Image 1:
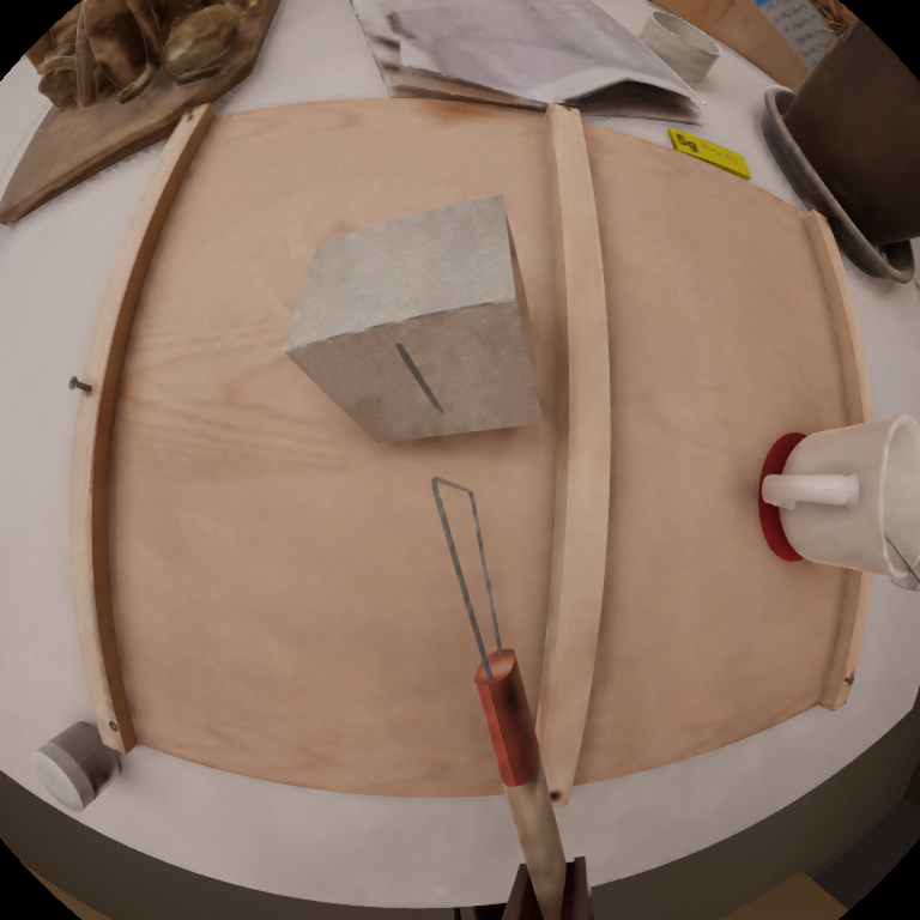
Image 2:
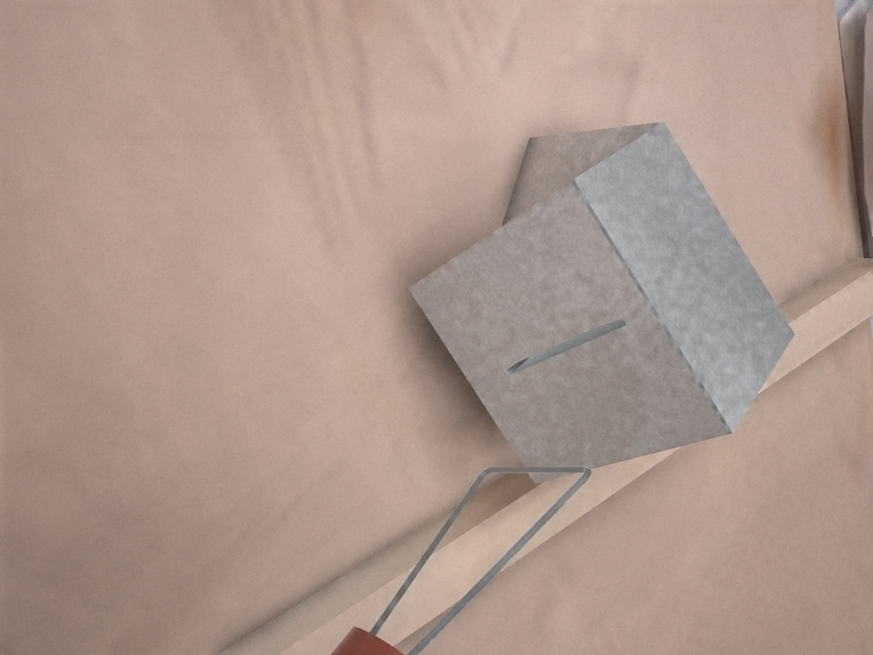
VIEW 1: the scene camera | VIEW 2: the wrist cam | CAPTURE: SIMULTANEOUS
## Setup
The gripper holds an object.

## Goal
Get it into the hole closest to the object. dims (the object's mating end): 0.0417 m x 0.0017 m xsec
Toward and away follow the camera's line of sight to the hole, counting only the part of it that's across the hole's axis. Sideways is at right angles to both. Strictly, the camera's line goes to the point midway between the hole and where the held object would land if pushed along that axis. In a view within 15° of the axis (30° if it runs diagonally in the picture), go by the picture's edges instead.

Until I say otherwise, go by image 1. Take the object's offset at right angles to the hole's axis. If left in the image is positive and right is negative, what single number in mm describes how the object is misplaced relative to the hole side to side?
-9.9 mm

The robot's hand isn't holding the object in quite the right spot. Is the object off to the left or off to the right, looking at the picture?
It's off to the right.

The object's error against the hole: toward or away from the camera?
Toward

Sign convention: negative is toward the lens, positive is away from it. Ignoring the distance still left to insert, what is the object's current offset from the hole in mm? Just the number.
-12.0

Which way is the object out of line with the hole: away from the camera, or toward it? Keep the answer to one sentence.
It is out of line toward the camera.

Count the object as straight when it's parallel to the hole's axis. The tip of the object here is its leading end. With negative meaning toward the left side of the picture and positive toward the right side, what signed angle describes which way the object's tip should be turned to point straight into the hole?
+14°

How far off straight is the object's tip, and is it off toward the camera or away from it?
11°, toward the camera

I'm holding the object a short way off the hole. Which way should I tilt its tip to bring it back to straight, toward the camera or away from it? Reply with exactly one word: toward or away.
away
